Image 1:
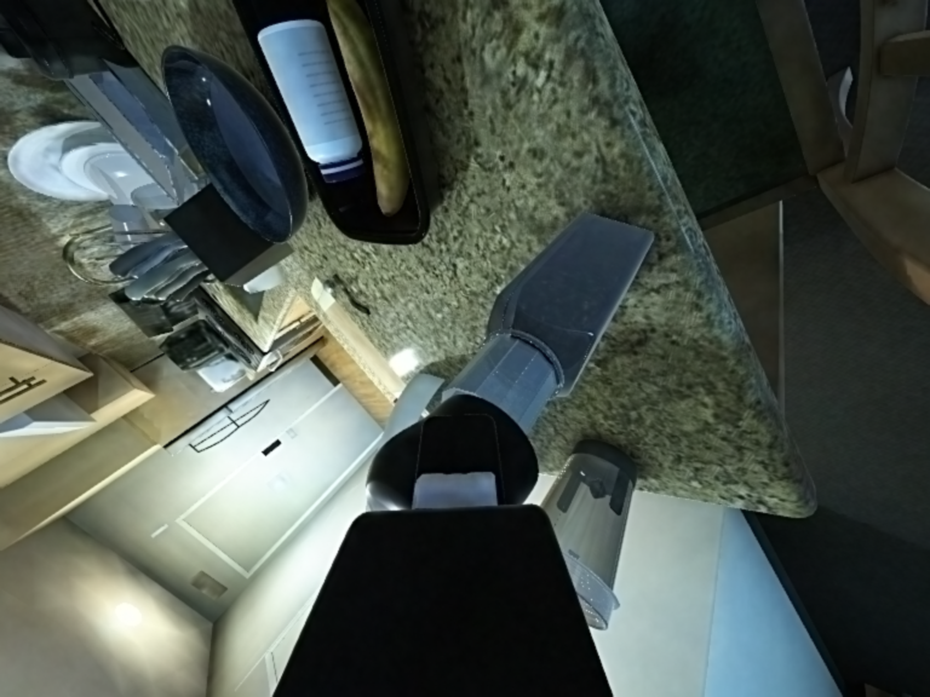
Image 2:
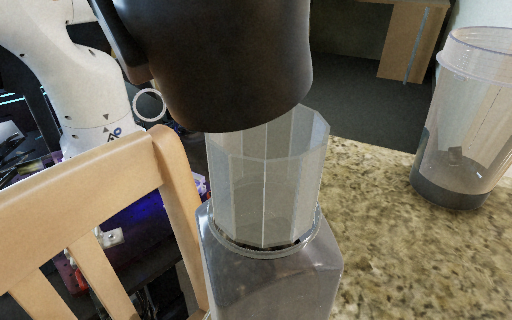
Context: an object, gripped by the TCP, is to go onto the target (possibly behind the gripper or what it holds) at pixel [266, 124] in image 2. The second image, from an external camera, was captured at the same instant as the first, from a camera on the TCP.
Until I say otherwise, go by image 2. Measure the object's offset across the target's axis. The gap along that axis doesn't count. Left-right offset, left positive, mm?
8.9 mm
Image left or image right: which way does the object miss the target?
Image left
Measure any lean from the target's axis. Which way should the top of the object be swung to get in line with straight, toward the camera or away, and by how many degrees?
Away from the camera, 8°
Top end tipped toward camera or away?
toward
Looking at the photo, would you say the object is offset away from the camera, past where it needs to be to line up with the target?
Yes
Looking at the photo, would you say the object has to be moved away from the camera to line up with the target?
No
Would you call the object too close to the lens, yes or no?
No
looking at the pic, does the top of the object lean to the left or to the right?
left
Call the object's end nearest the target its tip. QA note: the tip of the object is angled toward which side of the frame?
Right
